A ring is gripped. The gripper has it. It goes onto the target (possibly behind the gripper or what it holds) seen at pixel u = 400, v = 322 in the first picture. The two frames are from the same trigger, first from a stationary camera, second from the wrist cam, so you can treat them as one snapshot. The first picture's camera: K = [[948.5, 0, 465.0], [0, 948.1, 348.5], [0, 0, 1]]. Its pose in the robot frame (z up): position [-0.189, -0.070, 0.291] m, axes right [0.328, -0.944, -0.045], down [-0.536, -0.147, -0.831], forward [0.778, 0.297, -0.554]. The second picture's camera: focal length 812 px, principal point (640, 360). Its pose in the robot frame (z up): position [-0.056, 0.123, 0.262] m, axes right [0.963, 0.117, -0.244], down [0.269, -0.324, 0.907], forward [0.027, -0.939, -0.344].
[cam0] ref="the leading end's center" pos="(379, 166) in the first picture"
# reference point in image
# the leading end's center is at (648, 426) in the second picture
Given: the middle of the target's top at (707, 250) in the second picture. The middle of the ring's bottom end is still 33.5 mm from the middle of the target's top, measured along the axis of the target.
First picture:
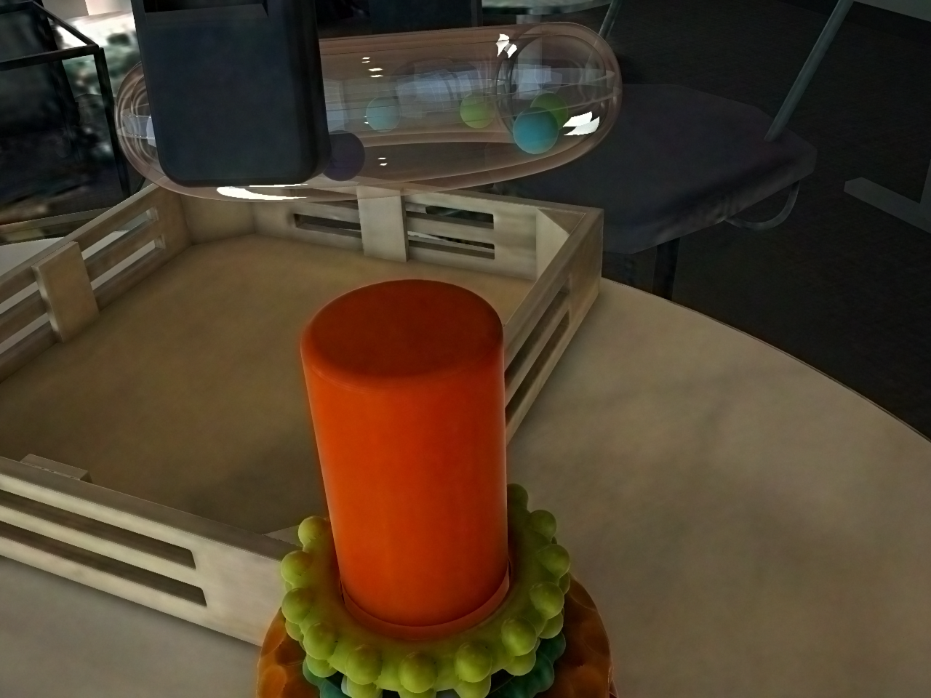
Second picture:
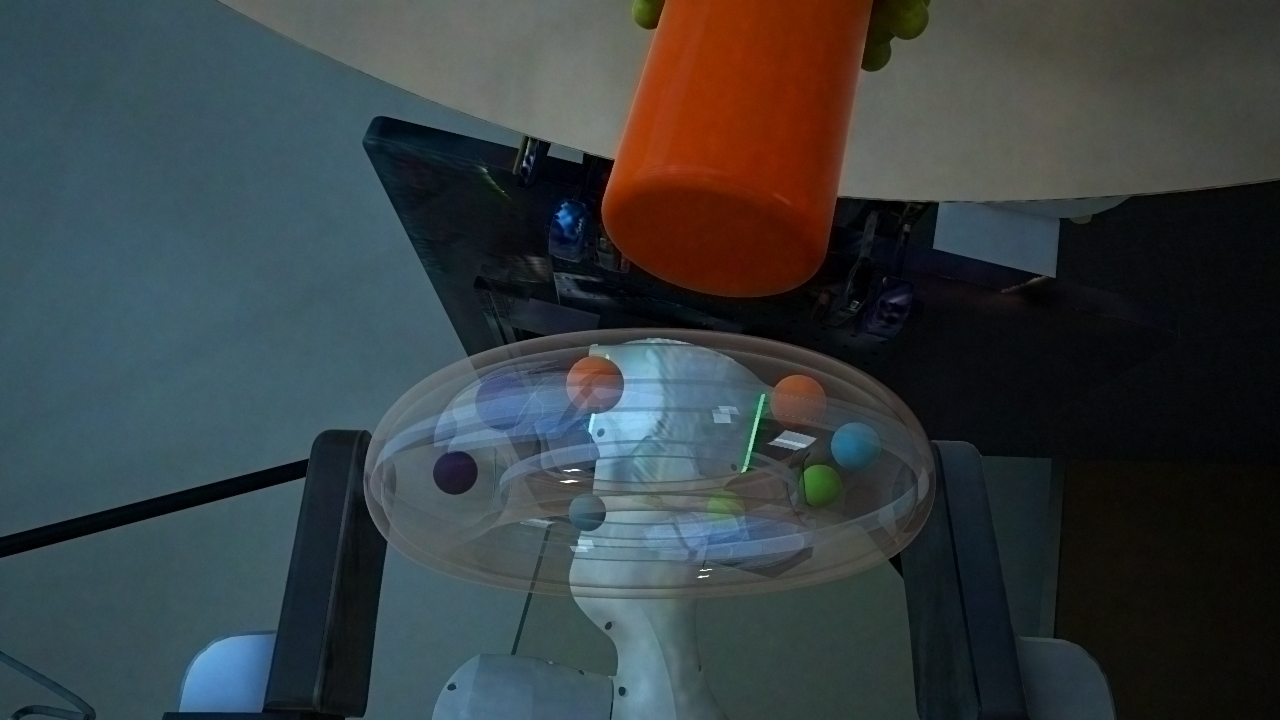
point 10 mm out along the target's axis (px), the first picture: (396, 277)
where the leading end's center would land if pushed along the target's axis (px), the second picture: (694, 246)
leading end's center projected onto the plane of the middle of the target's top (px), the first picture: (396, 328)

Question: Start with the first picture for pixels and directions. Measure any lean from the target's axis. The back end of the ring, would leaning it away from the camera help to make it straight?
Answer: No

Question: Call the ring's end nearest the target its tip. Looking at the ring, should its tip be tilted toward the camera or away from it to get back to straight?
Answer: away
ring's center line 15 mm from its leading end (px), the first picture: (370, 77)
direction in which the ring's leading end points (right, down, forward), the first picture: [0.07, 0.94, 0.32]

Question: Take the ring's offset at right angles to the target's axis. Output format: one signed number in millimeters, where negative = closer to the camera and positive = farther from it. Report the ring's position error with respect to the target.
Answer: -2.1

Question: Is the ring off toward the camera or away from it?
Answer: toward
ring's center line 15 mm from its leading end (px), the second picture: (648, 519)
